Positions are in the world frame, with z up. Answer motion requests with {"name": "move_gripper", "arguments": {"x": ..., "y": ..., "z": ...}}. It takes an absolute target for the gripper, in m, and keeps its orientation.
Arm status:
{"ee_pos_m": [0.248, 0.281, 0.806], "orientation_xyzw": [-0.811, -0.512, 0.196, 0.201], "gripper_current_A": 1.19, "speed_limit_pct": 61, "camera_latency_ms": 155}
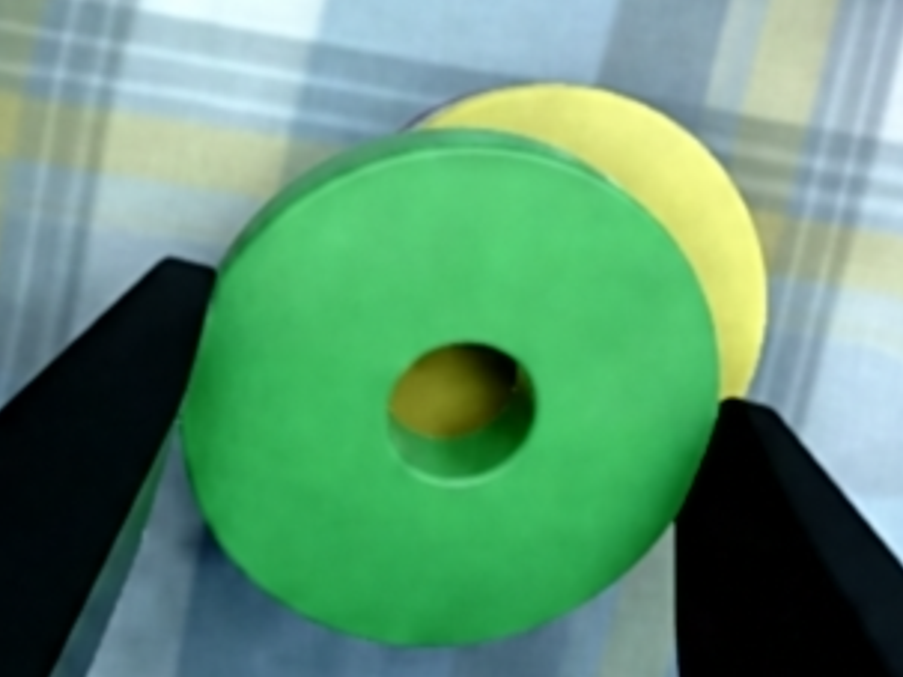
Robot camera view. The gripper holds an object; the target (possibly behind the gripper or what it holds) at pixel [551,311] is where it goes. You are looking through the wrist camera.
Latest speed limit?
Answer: 61%

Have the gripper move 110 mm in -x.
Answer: {"name": "move_gripper", "arguments": {"x": 0.138, "y": 0.281, "z": 0.806}}
